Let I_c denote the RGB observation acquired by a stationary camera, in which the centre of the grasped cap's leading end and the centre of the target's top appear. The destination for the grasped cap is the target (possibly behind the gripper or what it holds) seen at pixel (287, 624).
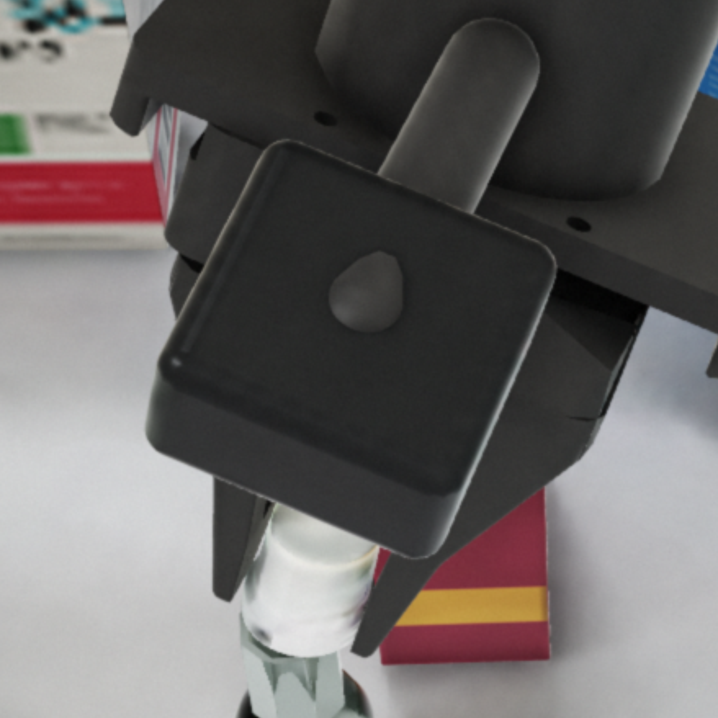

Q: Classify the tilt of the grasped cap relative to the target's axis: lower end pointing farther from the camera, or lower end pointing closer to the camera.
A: Farther

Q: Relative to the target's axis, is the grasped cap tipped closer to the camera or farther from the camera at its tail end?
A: Closer

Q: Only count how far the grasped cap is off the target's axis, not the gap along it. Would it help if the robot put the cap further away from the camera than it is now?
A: Yes

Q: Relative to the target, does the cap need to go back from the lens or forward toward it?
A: Back from the lens, 1 mm.

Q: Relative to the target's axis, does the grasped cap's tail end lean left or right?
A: Right

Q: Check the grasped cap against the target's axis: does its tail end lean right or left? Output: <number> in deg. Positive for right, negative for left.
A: 11

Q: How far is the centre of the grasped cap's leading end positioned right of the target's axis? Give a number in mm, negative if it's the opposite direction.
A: 3

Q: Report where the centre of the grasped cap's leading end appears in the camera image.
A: [305, 607]

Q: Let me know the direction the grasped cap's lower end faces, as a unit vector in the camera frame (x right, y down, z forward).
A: [-0.17, 0.51, 0.84]

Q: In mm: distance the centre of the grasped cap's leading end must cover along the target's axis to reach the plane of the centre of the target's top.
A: 6 mm

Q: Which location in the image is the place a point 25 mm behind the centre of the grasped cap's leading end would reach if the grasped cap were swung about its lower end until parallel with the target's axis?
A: [293, 525]

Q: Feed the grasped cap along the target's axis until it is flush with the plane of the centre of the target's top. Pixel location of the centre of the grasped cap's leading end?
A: [307, 624]
